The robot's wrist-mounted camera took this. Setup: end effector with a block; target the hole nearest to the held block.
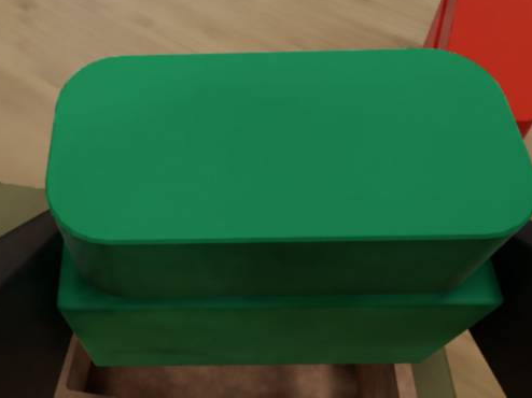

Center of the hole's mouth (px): [236, 331]
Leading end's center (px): [251, 283]
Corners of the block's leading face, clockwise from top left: [104, 215], [389, 210], [424, 363], [93, 366]
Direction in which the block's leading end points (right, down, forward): [0.04, 0.59, 0.81]
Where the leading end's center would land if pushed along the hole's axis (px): [241, 324]
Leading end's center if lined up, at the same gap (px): [247, 289]
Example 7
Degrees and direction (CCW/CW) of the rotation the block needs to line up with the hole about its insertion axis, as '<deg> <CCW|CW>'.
8 CW
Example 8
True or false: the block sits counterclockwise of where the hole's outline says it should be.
True.
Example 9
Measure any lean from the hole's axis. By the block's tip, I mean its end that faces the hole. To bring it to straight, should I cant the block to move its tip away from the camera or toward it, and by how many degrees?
Tip toward the camera, 16°
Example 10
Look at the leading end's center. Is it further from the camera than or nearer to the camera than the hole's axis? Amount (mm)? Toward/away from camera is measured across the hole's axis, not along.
Further, 1.8 mm
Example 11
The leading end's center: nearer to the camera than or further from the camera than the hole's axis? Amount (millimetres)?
Further, 1.8 mm
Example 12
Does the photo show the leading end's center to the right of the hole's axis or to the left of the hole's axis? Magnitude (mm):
Right, 0.5 mm
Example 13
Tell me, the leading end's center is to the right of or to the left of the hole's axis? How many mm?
Right, 0.5 mm
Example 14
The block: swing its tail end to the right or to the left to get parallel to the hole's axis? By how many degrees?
Right, 1°
